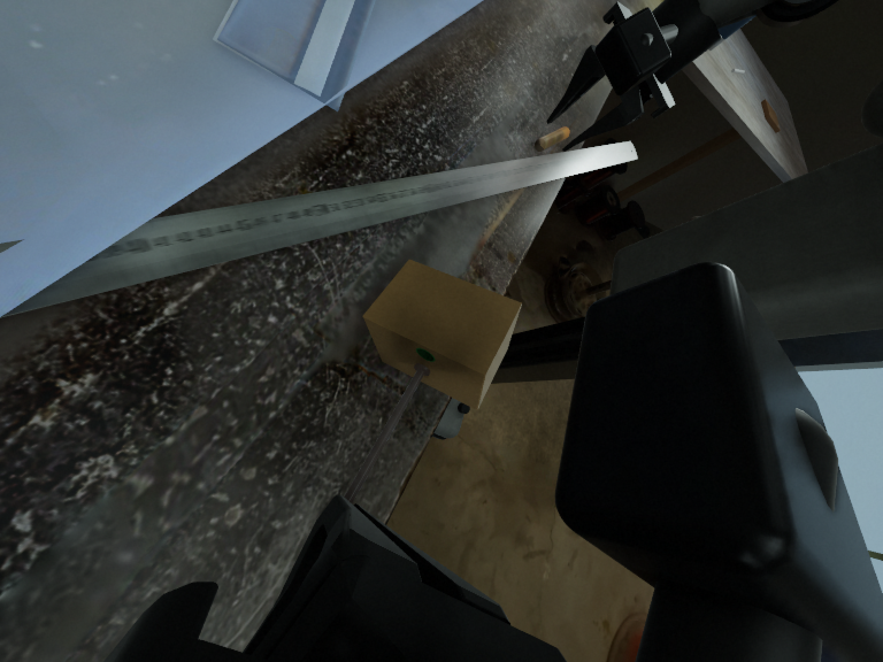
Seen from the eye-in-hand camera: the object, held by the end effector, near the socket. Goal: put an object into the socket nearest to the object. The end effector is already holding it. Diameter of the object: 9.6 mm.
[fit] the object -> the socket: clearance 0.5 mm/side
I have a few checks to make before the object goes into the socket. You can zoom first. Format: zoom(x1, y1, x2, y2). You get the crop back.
zoom(360, 310, 480, 430)
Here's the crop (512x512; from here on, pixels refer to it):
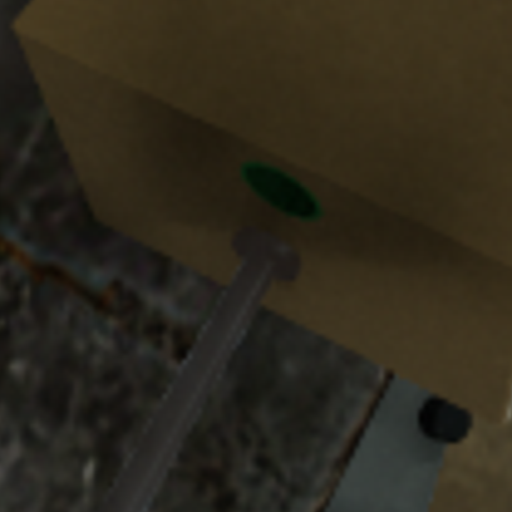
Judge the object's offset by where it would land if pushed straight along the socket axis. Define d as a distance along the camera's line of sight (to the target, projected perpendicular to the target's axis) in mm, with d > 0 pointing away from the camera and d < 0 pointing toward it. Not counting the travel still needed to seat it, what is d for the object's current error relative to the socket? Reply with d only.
3.3
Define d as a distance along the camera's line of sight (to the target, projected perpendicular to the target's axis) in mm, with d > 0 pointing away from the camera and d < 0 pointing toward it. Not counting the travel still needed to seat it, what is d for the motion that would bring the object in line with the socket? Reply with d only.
-3.3
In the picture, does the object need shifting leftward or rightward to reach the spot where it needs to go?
It needs shifting leftward.
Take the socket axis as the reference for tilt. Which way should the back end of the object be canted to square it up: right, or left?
It should be canted left.
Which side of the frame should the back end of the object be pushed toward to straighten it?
Left
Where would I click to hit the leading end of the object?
(273, 243)
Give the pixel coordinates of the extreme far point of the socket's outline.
(273, 204)
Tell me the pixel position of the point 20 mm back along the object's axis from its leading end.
(196, 379)
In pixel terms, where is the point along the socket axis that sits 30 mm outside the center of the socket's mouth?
(151, 393)
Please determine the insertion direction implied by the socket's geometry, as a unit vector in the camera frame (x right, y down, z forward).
[0.48, -0.75, 0.45]
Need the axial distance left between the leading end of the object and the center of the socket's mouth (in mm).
5.2
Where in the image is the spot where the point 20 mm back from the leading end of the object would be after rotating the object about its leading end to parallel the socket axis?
(189, 376)
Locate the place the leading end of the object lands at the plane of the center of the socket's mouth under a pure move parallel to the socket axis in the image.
(293, 210)
